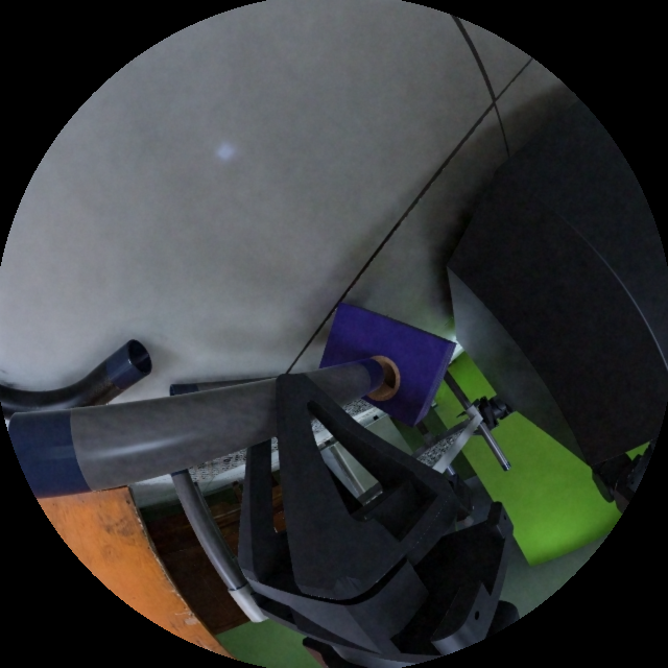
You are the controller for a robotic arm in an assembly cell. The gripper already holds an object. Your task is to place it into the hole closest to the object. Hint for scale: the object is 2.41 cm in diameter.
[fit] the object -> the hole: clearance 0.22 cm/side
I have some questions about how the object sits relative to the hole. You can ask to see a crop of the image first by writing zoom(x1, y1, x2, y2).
zoom(300, 290, 420, 410)
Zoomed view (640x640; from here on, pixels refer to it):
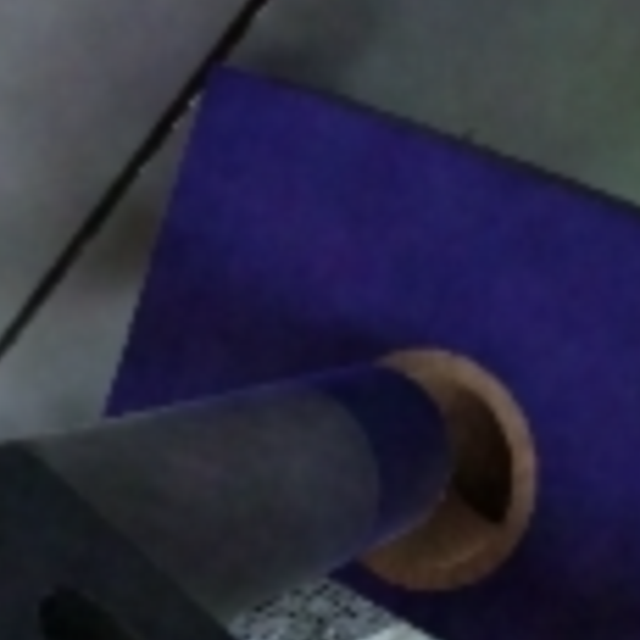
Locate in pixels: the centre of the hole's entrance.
(422, 470)
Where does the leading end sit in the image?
(372, 450)
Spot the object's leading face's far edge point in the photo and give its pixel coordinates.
(300, 468)
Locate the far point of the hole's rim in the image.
(340, 489)
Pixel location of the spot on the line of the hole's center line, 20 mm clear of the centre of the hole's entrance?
(353, 488)
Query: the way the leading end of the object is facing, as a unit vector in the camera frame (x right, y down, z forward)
[0.58, -0.02, 0.82]
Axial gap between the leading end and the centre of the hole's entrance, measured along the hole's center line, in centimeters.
1.3 cm
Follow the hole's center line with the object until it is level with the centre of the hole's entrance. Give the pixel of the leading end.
(415, 441)
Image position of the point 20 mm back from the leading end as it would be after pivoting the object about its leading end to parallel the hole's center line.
(292, 467)
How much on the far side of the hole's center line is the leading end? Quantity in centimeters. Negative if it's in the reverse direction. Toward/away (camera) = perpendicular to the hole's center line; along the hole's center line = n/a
0.0
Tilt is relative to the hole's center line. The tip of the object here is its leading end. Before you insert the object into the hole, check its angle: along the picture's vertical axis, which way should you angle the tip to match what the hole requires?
Down
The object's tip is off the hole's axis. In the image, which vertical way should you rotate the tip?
Down
